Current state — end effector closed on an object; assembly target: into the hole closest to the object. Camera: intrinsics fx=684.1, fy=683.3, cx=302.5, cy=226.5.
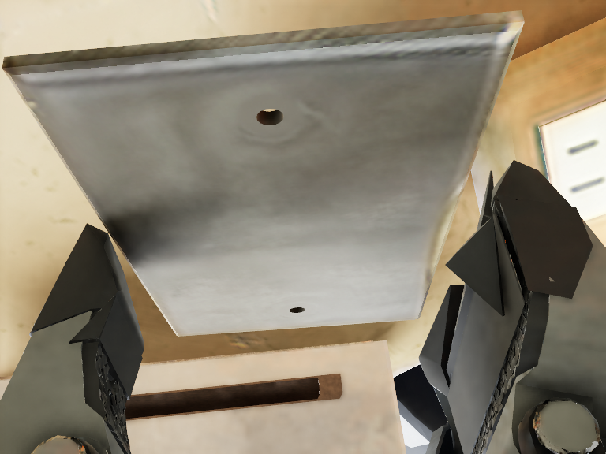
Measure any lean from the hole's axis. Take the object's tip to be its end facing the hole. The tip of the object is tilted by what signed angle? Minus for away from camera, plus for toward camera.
-7°
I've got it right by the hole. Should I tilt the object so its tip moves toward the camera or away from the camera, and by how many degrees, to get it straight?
Tip toward the camera, 7°
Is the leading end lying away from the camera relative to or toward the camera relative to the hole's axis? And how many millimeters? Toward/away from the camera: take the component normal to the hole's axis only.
5.6 mm away
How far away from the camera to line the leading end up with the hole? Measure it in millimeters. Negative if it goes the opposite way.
-5.6
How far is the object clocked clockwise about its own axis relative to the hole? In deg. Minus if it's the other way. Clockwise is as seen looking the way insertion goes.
2
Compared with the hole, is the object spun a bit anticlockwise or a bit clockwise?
clockwise
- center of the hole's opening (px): [194, 400]
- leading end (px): [297, 324]
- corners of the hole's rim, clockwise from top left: [69, 403], [318, 377], [320, 398], [67, 424]
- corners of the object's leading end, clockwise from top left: [176, 328], [417, 311], [419, 320], [176, 337]
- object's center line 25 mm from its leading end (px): [294, 290]
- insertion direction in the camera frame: [0.05, 0.56, 0.83]
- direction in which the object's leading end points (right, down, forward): [0.03, 0.45, 0.89]
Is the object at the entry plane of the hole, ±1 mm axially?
no
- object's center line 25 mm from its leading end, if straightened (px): [292, 279]
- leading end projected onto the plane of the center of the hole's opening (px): [300, 347]
